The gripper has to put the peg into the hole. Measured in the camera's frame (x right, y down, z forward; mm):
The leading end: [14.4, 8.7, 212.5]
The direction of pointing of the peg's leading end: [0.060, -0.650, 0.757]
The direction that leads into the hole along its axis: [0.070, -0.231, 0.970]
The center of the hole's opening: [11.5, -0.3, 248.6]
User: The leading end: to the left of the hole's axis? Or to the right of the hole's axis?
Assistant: right
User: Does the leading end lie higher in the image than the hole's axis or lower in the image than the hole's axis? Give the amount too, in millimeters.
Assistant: 0 mm
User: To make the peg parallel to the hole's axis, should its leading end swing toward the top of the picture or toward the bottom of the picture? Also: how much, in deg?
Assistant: 27° down
